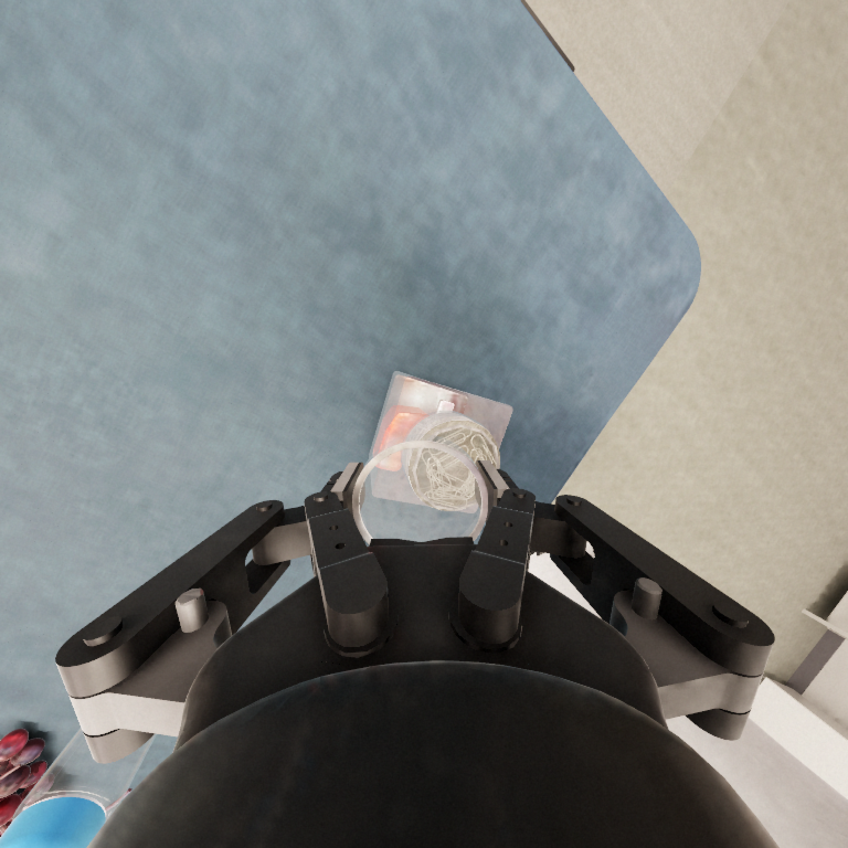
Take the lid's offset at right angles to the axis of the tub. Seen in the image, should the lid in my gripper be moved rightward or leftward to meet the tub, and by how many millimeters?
Rightward, 29 mm
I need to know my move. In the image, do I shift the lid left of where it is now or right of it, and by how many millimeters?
Right of it, 29 mm
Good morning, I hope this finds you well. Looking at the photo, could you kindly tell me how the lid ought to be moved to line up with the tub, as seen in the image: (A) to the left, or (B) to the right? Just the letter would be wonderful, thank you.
B
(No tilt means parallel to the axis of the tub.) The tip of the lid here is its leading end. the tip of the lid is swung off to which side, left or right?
right
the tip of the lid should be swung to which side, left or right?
left
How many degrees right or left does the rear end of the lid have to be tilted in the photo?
11° right.
